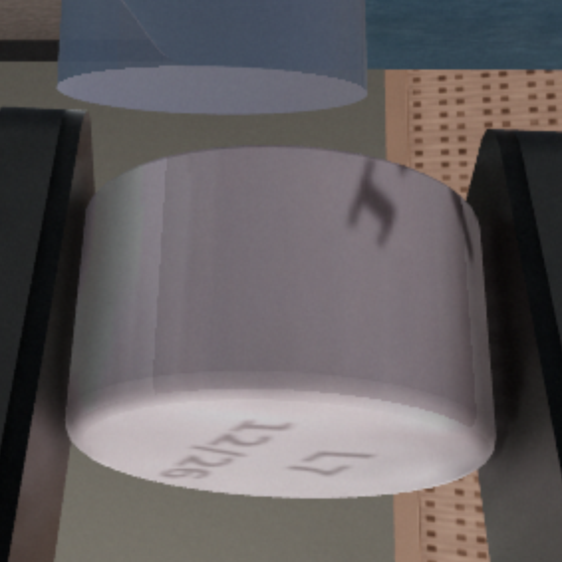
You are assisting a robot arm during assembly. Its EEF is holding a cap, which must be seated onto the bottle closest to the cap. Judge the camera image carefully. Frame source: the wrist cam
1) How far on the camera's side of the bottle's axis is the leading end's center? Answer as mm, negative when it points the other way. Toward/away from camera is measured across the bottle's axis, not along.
-1.4
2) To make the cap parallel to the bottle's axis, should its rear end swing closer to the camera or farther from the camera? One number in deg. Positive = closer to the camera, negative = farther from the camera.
-19
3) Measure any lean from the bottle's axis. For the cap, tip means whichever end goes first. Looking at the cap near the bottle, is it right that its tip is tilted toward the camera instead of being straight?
No
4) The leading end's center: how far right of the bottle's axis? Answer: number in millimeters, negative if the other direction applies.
5.9
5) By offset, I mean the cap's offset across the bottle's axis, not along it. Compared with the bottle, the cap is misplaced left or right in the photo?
Right
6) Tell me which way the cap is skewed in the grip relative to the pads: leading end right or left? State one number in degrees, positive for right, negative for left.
0
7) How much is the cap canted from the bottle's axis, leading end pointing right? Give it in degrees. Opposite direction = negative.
1
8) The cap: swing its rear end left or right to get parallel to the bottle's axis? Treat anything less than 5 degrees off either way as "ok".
ok
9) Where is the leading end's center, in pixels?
(280, 229)
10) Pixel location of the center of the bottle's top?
(211, 93)
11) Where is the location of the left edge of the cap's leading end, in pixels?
(86, 221)
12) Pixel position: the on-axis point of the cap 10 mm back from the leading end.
(278, 354)
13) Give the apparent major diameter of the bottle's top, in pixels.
309
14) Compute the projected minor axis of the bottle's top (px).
48
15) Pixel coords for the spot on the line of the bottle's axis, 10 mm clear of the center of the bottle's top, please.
(208, 215)
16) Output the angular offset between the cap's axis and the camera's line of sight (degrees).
68
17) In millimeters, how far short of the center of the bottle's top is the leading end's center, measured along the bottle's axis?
10.9 mm
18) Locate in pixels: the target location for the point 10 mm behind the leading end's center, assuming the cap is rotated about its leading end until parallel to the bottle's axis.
(279, 359)
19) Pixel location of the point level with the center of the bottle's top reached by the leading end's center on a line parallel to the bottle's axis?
(281, 96)
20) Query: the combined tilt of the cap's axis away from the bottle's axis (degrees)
19
